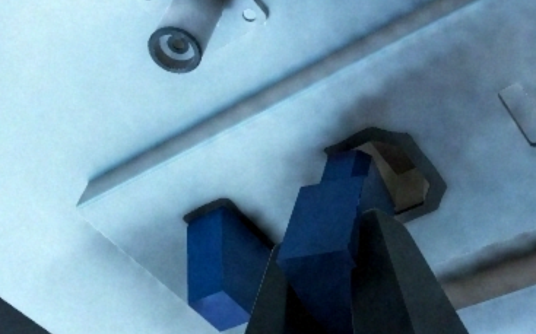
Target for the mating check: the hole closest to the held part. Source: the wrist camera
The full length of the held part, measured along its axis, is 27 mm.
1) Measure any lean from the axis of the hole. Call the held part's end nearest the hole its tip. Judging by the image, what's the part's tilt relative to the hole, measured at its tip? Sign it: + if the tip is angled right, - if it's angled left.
5°
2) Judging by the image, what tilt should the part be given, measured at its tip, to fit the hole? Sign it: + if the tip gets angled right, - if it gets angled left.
-5°
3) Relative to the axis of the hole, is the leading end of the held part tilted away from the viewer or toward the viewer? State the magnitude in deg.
away, 1°
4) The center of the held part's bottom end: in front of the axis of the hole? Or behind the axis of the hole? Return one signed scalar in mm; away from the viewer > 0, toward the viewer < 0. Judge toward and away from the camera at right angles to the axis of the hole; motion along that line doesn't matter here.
0
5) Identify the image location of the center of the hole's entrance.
(392, 176)
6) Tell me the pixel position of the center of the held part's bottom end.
(364, 185)
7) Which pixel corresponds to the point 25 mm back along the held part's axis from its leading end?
(340, 293)
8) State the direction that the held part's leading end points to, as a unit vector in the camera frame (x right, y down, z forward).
[0.16, -0.60, 0.79]
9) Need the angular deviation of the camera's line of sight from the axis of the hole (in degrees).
43°
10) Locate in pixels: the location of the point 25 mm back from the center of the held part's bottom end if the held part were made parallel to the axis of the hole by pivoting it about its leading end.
(353, 296)
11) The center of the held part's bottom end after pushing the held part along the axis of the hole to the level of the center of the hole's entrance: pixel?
(365, 172)
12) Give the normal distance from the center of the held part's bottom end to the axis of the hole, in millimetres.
5 mm
